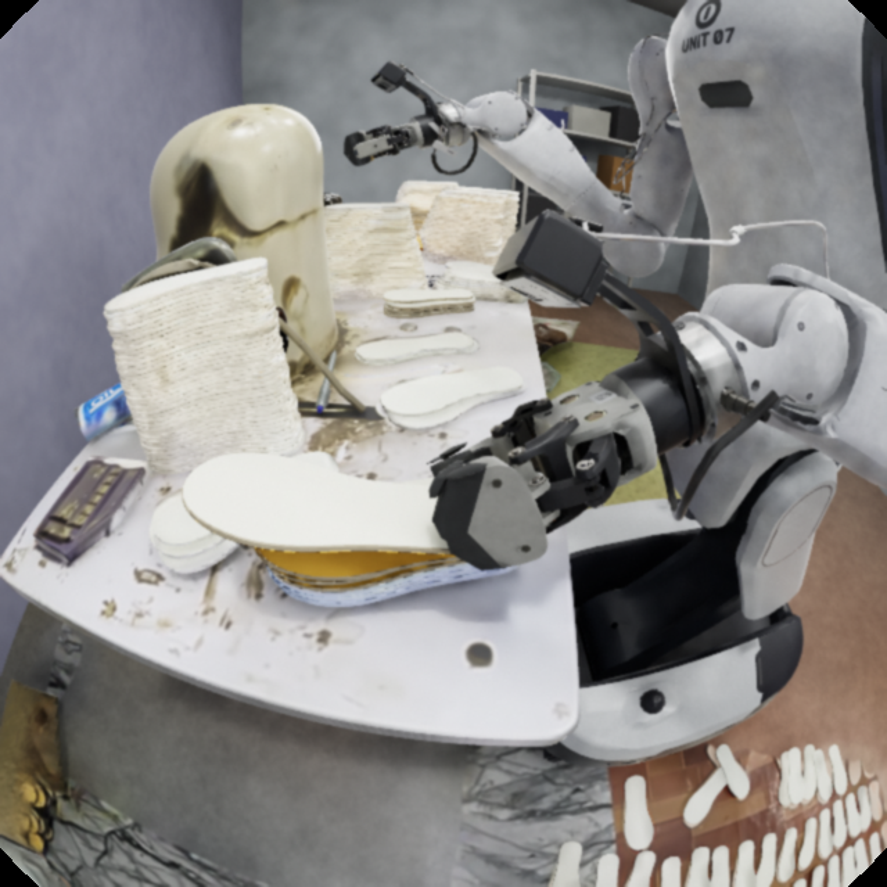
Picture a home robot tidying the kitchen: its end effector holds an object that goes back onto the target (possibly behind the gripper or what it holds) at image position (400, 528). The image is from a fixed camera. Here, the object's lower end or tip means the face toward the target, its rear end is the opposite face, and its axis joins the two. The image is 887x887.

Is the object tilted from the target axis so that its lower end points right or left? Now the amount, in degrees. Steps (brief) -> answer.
Lower end at (348, 514)
10 mm back along its center line: (350, 500)
If it were straight, that would be at (346, 502)
The difference has a component of 4.6 px right
At about 1.83 px/mm, that's 4.6 / 1.83 = 2.5 mm
Its rear end leans asin(2.5 / 10) = 14° that way, so its lower end points left
So: Left, 14 degrees
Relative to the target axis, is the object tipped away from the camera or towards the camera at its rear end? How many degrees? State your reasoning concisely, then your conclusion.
Lower end at (348, 514)
10 mm back along its center line: (350, 500)
If it were straight, that would be at (346, 502)
The difference has a component of 1.5 px away from the camera
At about 1.36 px/mm, that's 1.5 / 1.36 = 1.1 mm
Its rear end leans asin(1.1 / 10) = 6° that way, so its lower end points towards the camera
So: Away, 6 degrees
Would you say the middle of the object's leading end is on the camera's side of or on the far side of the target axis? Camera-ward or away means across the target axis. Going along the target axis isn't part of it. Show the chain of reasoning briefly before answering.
Lower end at (348, 514), target at (400, 528)
Gap along the axis ≈ 32.3 mm
Pushed straight on, it lands at (356, 548)
Its miss has a component of 12.9 px towards the camera
Scale that way ≈ 1.27 px/mm
Offset = 12.9 / 1.27 = 10.2 mm
So: Camera's side
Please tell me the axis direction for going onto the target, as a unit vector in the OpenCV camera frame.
[-0.02, 0.76, 0.64]
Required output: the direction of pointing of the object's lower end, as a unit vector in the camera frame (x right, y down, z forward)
[-0.24, 0.84, 0.49]
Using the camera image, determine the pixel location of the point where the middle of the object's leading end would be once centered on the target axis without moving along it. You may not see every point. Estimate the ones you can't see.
(397, 494)
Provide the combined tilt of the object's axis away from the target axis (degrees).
16 degrees
